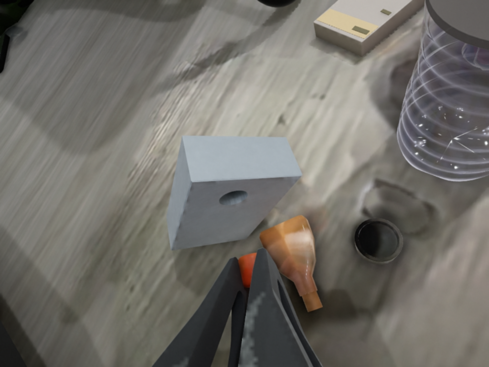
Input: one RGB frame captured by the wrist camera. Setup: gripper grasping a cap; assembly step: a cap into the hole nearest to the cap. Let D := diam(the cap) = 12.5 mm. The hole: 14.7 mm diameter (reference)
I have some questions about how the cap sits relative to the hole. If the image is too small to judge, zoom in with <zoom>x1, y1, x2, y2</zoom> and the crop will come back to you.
<zoom>180, 170, 300, 290</zoom>
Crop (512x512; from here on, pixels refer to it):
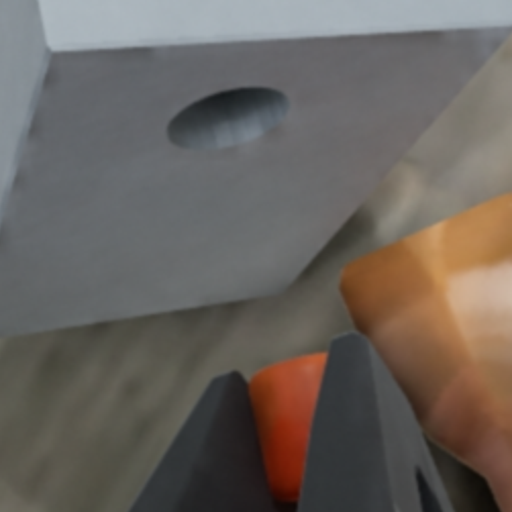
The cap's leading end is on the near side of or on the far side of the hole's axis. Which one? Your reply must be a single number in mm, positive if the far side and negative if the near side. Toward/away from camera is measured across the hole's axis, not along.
7.9
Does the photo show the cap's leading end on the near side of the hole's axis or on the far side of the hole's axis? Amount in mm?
Far side, 7.9 mm
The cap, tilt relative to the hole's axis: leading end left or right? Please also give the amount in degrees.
Right, 4°
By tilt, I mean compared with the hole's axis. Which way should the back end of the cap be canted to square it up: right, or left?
It should be canted right.
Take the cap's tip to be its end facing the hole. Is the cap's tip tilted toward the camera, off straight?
Yes.
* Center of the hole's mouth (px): (228, 119)
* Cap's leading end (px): (301, 365)
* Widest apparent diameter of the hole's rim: 128 px
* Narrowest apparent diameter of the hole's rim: 55 px
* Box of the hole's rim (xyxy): [166, 86, 290, 150]
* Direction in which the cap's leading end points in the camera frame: [-0.20, -0.88, 0.43]
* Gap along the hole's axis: 27.7 mm
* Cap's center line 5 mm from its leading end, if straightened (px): (314, 410)
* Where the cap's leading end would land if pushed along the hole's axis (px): (240, 145)
